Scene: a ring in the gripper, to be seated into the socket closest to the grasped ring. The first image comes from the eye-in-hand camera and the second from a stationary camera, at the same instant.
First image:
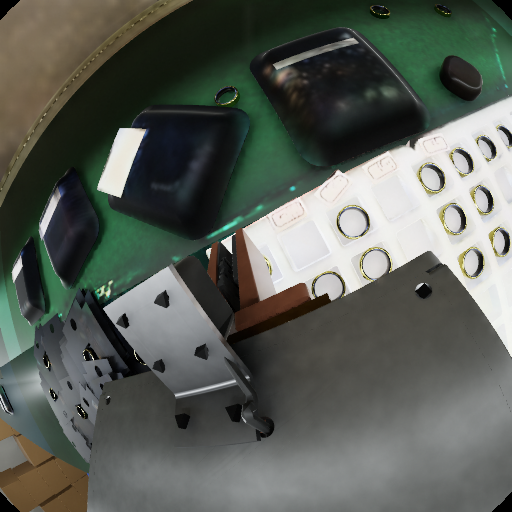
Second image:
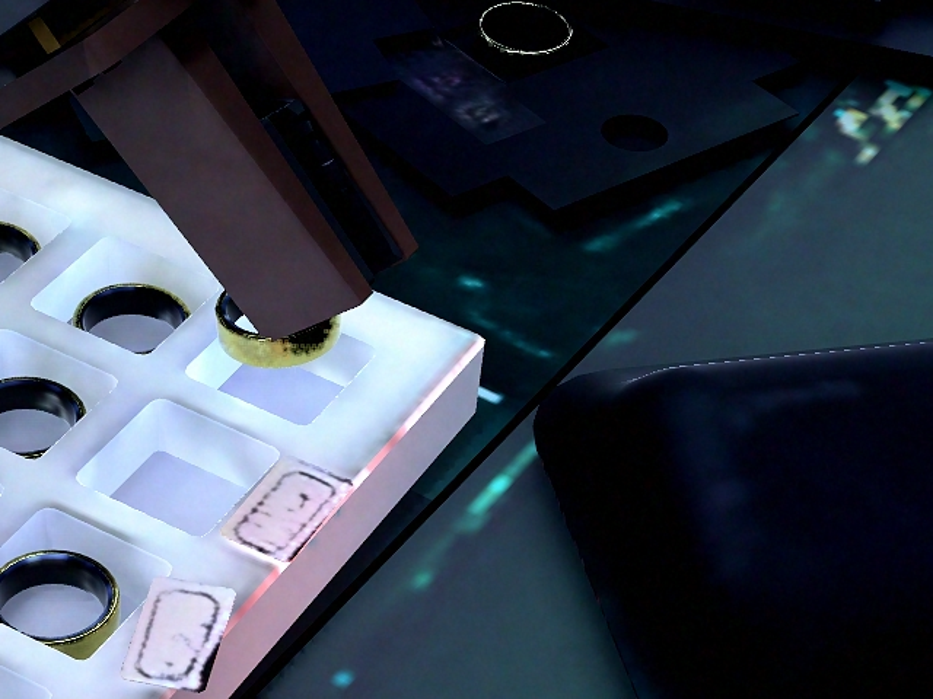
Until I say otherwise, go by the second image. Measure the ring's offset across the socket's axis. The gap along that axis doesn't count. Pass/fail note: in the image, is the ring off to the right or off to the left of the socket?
Off to the left
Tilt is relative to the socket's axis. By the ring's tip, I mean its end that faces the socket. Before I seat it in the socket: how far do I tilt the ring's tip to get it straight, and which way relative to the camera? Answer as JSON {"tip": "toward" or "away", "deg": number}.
{"tip": "away", "deg": 4}
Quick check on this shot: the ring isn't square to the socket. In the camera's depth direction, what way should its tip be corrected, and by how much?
Away from the camera, 4°
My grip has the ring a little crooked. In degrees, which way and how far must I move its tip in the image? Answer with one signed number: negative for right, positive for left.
8°
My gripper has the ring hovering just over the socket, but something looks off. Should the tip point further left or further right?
Further left.
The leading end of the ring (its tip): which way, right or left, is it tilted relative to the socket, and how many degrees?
Right, 8°
